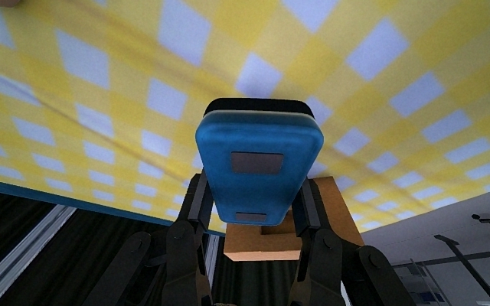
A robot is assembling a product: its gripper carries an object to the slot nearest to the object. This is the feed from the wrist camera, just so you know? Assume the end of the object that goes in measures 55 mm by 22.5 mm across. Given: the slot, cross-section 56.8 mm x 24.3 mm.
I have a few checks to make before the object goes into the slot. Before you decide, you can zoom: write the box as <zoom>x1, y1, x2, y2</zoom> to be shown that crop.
<zoom>70, 26, 350, 306</zoom>
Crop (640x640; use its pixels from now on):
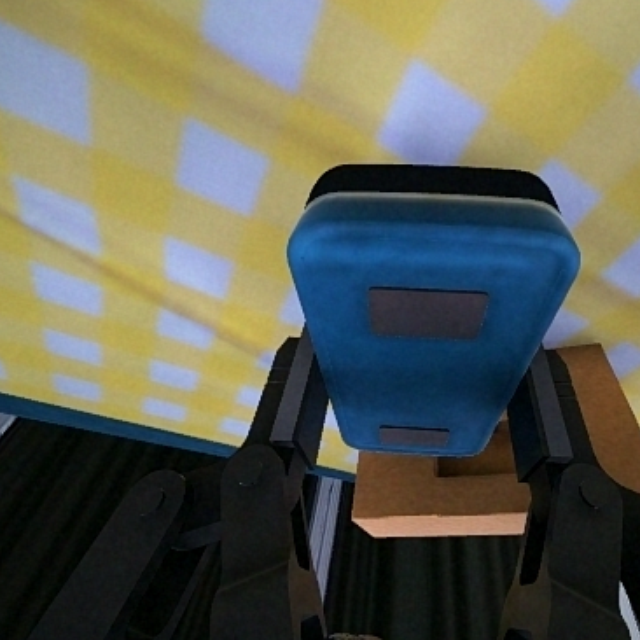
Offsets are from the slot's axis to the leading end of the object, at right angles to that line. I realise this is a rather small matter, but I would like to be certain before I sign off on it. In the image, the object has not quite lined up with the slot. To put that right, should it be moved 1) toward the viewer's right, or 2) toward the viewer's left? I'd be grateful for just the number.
1
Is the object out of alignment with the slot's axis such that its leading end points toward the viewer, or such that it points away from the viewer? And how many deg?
6° away
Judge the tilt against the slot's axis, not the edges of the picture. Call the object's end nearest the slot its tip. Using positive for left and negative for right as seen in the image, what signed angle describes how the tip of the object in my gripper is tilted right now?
13°
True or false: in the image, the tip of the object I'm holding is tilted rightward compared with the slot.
False
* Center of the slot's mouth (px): (492, 446)
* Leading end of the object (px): (412, 427)
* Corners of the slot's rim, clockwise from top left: (431, 426), (549, 416), (565, 471), (433, 478)
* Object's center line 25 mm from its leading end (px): (415, 401)
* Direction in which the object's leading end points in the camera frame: [-0.01, 0.68, 0.73]
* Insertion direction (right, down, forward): [0.24, 0.70, 0.67]
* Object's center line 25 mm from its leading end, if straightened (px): (398, 398)
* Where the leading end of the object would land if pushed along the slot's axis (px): (425, 453)
